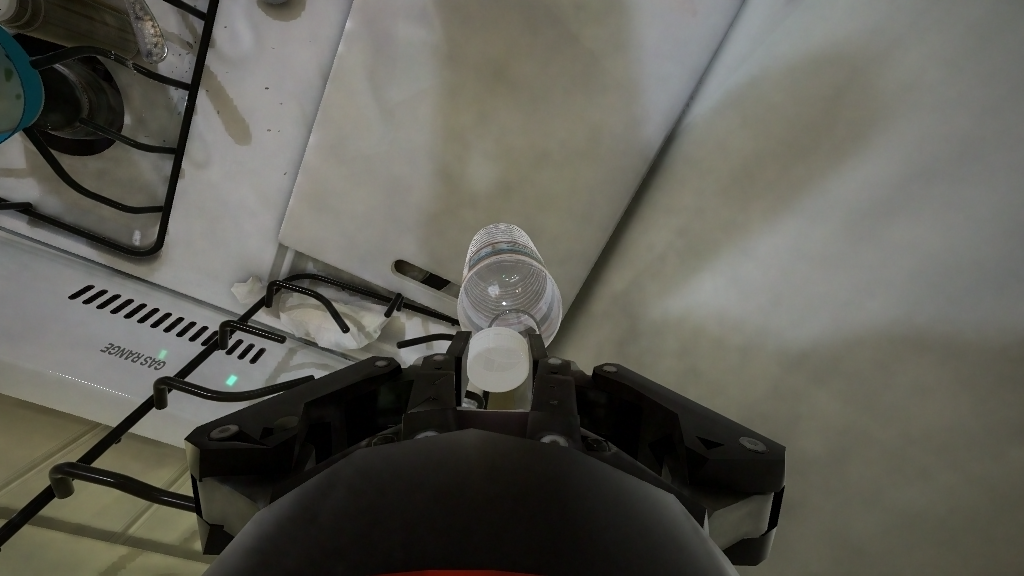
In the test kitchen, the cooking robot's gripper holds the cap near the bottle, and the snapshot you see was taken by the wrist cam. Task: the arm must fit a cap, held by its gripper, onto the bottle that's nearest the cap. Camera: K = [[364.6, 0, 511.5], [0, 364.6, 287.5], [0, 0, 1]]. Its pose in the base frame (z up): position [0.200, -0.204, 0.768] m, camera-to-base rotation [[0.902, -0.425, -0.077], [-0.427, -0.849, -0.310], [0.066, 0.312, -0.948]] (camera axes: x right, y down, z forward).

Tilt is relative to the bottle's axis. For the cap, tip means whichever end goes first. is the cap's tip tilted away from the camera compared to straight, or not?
no

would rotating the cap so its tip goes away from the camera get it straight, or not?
yes

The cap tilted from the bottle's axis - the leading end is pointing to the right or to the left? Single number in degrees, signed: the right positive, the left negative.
+2.6

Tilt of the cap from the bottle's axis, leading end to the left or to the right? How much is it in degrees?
2.6° right

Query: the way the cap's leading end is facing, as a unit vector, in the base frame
[0.11, 0.16, -0.98]

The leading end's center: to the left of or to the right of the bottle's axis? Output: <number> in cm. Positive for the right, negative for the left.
-0.9

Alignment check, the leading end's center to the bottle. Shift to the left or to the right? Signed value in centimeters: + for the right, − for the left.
+0.9

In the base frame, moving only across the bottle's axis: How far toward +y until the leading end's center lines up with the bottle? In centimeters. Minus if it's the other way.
-0.4

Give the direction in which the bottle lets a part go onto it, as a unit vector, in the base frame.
[0.00, 0.00, -1.00]

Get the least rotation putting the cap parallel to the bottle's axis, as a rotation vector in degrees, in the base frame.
[-9, 6, 0]

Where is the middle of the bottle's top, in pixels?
[514, 335]

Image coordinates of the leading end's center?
[497, 352]

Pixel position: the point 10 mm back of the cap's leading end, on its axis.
[497, 366]

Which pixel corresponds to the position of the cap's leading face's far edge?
[501, 375]

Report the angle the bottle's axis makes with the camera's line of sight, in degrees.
26.0

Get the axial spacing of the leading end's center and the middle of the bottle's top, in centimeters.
1.7

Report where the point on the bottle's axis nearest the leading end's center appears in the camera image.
[517, 351]

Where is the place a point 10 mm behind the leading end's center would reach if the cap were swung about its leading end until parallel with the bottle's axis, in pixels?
[498, 363]

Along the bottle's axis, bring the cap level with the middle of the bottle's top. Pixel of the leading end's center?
[496, 336]
